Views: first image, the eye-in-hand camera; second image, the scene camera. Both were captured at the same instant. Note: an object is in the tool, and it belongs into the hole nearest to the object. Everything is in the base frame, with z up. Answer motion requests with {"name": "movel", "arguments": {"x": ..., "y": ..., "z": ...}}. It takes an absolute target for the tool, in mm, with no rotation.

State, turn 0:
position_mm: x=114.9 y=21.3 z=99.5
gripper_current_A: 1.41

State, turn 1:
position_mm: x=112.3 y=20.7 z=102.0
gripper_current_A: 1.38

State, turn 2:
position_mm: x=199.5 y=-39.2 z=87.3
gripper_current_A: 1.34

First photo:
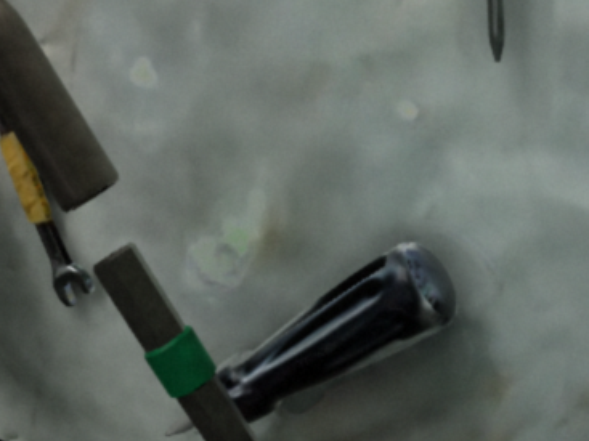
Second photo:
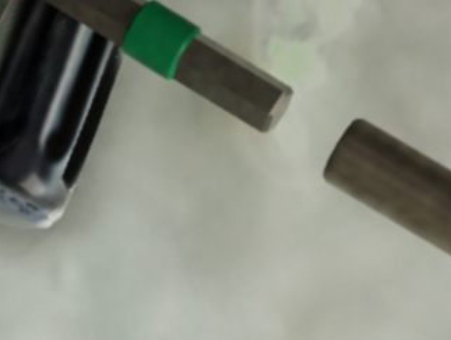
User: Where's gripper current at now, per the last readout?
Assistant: 1.34 A
